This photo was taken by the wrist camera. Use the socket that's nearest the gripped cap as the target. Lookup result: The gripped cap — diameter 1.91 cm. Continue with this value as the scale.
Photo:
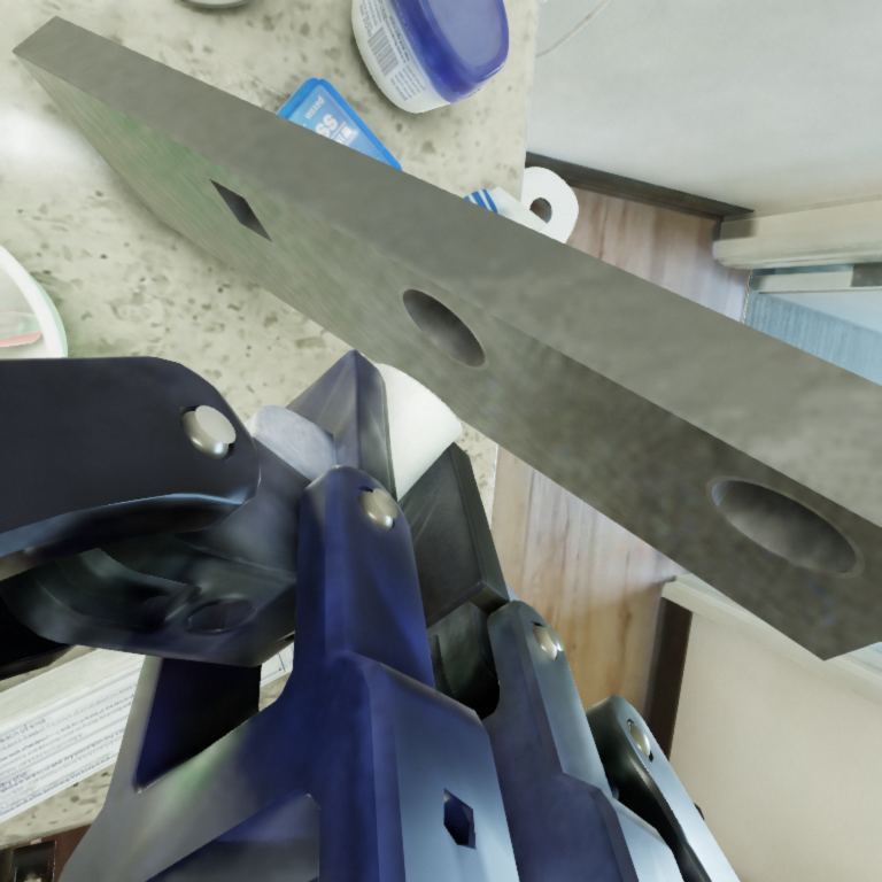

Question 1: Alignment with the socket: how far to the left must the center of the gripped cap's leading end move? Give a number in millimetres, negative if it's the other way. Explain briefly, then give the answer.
Leading end at [419, 397], socket at [443, 329]
Gap along the axis ≈ 14.1 mm
Pushed straight in, it lands at [470, 339]
Its miss has a component of 26.7 px to the right
Scale that way ≈ 5.52 px/mm
Offset = 26.7 / 5.52 = 4.8 mm
Answer: 4.8

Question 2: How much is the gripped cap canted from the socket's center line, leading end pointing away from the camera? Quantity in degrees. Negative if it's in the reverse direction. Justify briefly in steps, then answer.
Leading end at [419, 397]
10 mm back along its center line: [384, 442]
If it were straight, that would be at [380, 440]
The difference has a component of 0.1 px further from the camera
At about 0.82 px/mm, that's 0.1 / 0.82 = 0.1 mm
Its tail end leans asin(0.1 / 10) = 1° that way, so its leading end points nearer to the camera
Answer: -1

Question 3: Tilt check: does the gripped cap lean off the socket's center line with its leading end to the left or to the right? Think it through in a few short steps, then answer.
Leading end at [419, 397]
10 mm back along its center line: [384, 442]
If it were straight, that would be at [380, 440]
The difference has a component of 4.4 px to the right
At about 5.9 px/mm, that's 4.4 / 5.9 = 0.7 mm
Its tail end leans asin(0.7 / 10) = 4° that way, so its leading end points to the left
Answer: Left

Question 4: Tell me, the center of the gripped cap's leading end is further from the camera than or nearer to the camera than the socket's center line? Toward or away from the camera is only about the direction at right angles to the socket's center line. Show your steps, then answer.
Leading end at [419, 397], socket at [443, 329]
Gap along the axis ≈ 14.1 mm
Pushed straight in, it lands at [470, 339]
Its miss has a component of 11.5 px nearer to the camera
Scale that way ≈ 1.89 px/mm
Offset = 11.5 / 1.89 = 6.1 mm
Answer: Nearer

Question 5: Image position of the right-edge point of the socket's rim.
[482, 365]

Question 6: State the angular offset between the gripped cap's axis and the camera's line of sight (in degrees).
78

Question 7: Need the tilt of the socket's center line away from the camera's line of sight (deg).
71

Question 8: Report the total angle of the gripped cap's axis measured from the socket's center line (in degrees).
4
